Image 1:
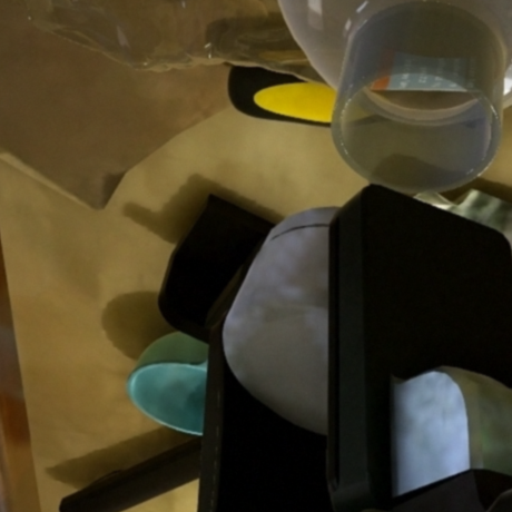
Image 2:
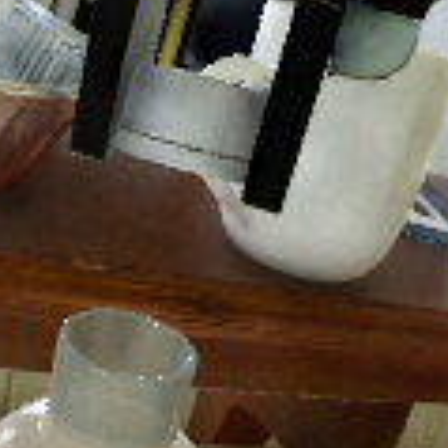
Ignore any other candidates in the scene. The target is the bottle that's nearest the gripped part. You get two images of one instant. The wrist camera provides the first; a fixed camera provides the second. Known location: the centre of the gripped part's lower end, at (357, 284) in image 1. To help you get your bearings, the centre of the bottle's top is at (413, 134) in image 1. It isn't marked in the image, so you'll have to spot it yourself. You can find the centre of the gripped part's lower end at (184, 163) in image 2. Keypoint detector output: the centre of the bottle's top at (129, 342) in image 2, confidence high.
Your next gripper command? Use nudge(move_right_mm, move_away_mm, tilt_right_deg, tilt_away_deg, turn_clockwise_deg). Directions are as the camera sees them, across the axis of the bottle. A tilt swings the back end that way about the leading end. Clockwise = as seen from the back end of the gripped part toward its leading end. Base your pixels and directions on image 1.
nudge(4.5, 3.3, 9, 3, 0)
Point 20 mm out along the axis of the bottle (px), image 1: (400, 230)
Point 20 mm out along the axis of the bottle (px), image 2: (154, 242)
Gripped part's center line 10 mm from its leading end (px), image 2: (200, 108)
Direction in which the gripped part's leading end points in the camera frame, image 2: [-0.28, 0.94, 0.18]
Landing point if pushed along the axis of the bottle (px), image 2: (140, 330)
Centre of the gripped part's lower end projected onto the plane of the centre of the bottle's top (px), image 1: (386, 113)
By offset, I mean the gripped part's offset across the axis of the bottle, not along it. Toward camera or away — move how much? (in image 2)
5.4 mm toward the camera.
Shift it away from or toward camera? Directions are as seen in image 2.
Toward
